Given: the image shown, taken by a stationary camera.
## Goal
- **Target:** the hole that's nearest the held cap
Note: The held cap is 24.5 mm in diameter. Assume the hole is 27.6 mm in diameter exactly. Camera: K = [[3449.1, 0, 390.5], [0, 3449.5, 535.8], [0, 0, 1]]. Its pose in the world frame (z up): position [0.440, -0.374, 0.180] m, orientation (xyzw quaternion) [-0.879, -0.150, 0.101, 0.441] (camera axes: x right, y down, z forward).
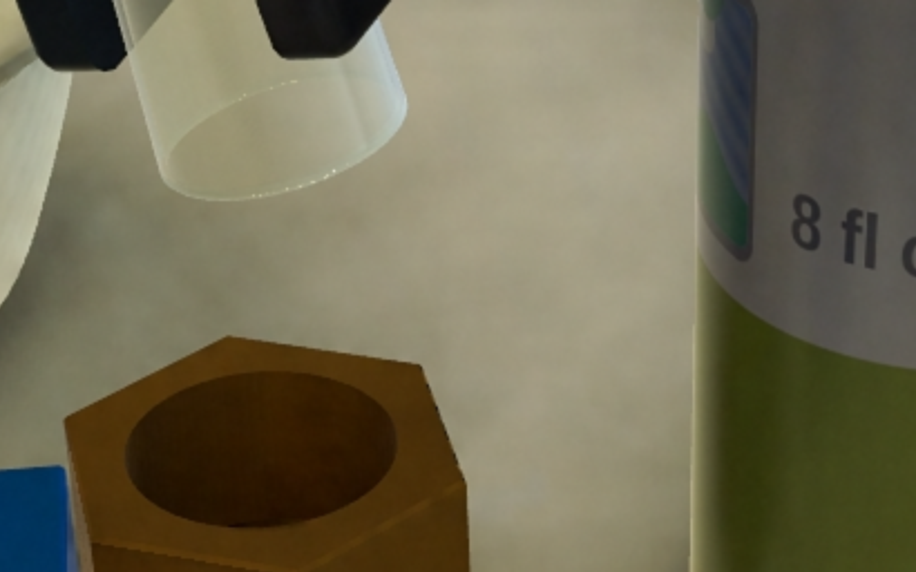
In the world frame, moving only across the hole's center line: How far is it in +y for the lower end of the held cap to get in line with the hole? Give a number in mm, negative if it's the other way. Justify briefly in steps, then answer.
Move right ≈ -4.5 mm, along [0.91, 0.42, 0.00]
Move away from the camera ≈ -1.5 mm, along [-0.42, 0.91, 0.00]
y: -4.5 × 0.42 + -1.5 × 0.91 = -3.3 mm
Answer: -3.3

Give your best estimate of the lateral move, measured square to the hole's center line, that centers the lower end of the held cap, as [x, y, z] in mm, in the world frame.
[-3.5, -3.2, 0.0]

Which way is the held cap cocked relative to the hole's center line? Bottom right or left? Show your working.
Bottom at (283, 137)
10 mm back along its center line: (254, 43)
If it were straight, that would be at (276, 43)
The difference has a component of 21.6 px left
At about 10.66 px/mm, that's 21.6 / 10.66 = 2.0 mm
Its rear end leans asin(2.0 / 10) = 12° that way, so its bottom points right
Answer: Right

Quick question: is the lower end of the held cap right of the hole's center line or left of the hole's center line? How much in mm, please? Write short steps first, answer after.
Bottom at (283, 137), hole at (261, 447)
Gap along the axis ≈ 34.6 mm
Pushed straight in, it lands at (305, 435)
Its miss has a component of 44.7 px right
Scale that way ≈ 9.89 px/mm
Offset = 44.7 / 9.89 = 4.5 mm
Answer: Right, 4.5 mm

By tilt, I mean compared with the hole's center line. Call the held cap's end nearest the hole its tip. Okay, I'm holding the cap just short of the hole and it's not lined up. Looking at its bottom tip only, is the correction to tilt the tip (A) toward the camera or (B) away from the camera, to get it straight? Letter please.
B

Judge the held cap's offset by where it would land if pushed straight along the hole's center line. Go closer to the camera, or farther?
Closer.

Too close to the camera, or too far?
Too far.
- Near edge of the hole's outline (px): (266, 527)
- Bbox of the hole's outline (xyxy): [124, 371, 397, 528]
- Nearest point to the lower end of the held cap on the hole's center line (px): (236, 148)
